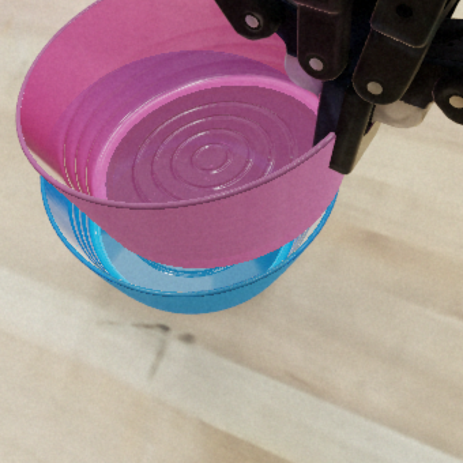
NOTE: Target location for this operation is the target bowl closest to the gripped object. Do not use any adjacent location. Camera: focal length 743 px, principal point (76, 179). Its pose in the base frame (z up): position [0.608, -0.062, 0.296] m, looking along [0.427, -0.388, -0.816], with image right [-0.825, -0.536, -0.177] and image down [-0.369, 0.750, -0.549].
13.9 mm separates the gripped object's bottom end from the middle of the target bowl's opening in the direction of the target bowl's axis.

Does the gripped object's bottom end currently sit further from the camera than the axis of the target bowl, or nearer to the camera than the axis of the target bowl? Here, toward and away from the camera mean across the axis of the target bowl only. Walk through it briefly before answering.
Leading end at (213, 164), target bowl at (185, 160)
Gap along the axis ≈ 13.9 mm
Pushed straight in, it lands at (214, 185)
Its miss has a component of 26.9 px nearer to the camera
Scale that way ≈ 2.1 px/mm
Offset = 26.9 / 2.1 = 12.8 mm
Final answer: Nearer

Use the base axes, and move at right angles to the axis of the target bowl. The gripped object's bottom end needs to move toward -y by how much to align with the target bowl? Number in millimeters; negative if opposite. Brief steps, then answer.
Move to the right ≈ -10.3 mm, along [-0.86, -0.52, 0.00]
Move further from the camera ≈ 12.8 mm, along [0.52, -0.86, 0.00]
y: -10.3 × -0.52 + 12.8 × -0.86 = -5.7 mm
Final answer: 5.7

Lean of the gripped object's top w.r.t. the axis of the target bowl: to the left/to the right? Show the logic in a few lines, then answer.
Leading end at (213, 164)
50 mm back along its center line: (182, 64)
If it were straight, that would be at (209, 76)
The difference has a component of 25.8 px to the left
At about 3.14 px/mm, that's 25.8 / 3.14 = 8.2 mm
Its top leans asin(8.2 / 50) = 9° that way, so its leading end points to the right
Final answer: Left

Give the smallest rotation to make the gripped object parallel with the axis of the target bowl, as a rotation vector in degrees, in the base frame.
[-2, -12, 0]

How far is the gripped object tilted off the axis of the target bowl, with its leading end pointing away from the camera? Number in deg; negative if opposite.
-8

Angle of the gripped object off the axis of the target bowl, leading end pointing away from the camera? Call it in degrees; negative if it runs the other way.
-8

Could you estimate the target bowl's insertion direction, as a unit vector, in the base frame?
[0.00, 0.00, -1.00]

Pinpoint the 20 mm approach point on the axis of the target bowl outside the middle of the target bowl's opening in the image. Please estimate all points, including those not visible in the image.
(182, 130)

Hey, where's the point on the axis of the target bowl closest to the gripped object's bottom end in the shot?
(183, 139)
